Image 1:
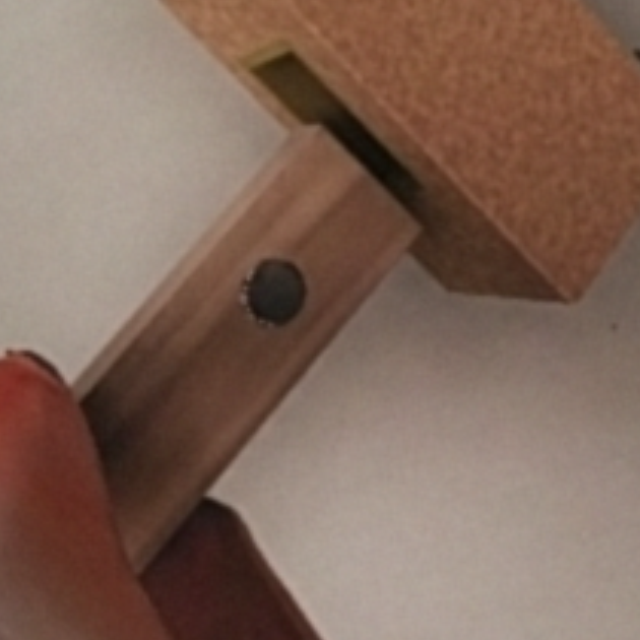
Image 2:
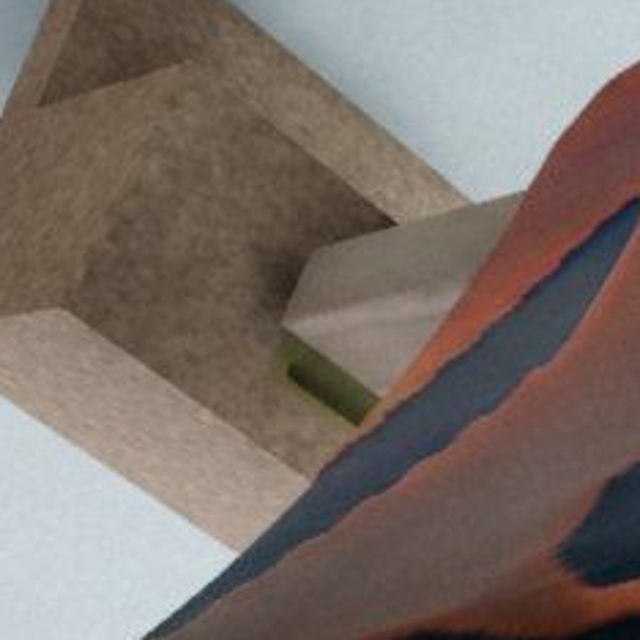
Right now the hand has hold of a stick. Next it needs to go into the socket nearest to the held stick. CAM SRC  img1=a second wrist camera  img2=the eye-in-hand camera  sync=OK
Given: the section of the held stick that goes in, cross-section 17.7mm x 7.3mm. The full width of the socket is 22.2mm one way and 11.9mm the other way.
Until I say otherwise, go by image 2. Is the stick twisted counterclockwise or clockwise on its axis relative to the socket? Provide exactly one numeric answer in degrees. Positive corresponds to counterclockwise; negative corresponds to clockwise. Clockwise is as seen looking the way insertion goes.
0
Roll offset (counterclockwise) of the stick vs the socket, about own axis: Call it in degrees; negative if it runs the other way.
0
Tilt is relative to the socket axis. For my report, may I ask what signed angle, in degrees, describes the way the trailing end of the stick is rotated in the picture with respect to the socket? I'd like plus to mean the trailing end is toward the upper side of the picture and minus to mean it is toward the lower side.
+4°
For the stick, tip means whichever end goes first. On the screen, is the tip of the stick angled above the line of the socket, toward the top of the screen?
No
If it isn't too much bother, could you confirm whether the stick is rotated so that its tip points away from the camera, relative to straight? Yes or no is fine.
No
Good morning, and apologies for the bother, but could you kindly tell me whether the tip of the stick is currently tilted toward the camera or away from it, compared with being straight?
Toward
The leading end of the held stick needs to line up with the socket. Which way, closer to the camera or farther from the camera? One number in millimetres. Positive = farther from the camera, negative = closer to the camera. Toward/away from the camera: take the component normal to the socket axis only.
4.9
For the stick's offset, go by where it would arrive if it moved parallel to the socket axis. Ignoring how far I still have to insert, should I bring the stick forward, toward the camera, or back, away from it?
I should bring it back.
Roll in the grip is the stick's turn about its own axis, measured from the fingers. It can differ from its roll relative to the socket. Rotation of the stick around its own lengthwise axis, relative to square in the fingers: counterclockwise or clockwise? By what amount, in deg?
6° counterclockwise
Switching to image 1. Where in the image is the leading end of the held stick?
(360, 175)
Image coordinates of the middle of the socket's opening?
(335, 128)
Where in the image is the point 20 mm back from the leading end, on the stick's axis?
(250, 305)
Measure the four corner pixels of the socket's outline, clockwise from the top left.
(248, 69), (291, 50), (426, 190), (372, 194)
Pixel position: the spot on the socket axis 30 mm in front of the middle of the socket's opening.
(171, 329)
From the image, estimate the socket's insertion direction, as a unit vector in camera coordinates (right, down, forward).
[0.62, -0.74, 0.25]
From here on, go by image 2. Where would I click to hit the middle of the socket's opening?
(412, 385)
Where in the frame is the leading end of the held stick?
(373, 344)
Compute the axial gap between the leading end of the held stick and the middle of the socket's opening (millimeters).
1.9
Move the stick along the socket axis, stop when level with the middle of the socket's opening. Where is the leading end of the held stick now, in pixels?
(360, 346)
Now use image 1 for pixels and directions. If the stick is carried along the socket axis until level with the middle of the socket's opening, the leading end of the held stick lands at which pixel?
(370, 163)
